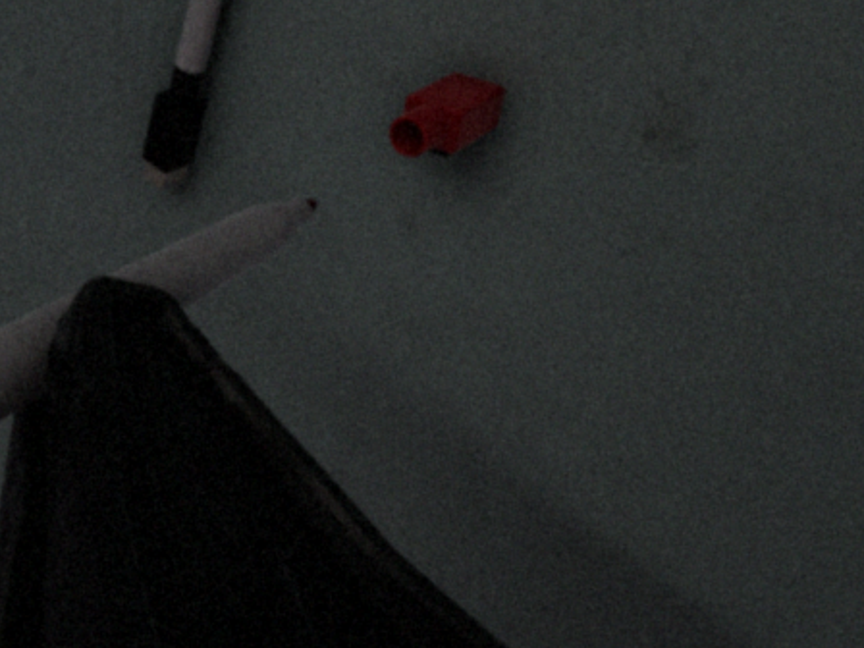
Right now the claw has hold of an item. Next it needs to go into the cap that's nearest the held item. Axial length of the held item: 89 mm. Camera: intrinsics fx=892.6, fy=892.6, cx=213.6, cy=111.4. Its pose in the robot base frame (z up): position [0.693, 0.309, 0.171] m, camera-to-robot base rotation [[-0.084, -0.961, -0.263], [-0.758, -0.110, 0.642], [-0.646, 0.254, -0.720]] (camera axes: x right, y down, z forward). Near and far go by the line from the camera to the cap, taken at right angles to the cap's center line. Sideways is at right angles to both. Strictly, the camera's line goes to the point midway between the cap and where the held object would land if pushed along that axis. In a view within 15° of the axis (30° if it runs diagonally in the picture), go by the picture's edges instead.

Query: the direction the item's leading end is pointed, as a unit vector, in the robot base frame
[-0.10, 0.12, -0.99]
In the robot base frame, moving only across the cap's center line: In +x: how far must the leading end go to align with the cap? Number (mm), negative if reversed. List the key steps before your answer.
Move down in the image ≈ -2.2 mm, along [-0.83, -0.55, 0.00]
Move away from the camera ≈ -0.5 mm, along [-0.55, 0.83, 0.00]
x: -2.2 × -0.83 + -0.5 × -0.55 = 2.1 mm
Answer: 2.1
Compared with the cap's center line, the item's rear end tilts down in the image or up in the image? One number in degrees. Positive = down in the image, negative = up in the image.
-1
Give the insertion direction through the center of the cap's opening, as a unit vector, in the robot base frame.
[0.00, 0.00, -1.00]
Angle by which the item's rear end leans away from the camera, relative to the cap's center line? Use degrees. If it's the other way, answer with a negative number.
-9
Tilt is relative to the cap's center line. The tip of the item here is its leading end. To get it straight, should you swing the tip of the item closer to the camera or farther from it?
closer
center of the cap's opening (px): (407, 137)
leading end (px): (313, 203)
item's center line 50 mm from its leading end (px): (146, 293)
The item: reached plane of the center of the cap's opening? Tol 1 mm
no
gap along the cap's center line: 37.0 mm
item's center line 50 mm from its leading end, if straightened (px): (117, 317)
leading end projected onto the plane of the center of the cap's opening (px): (411, 147)
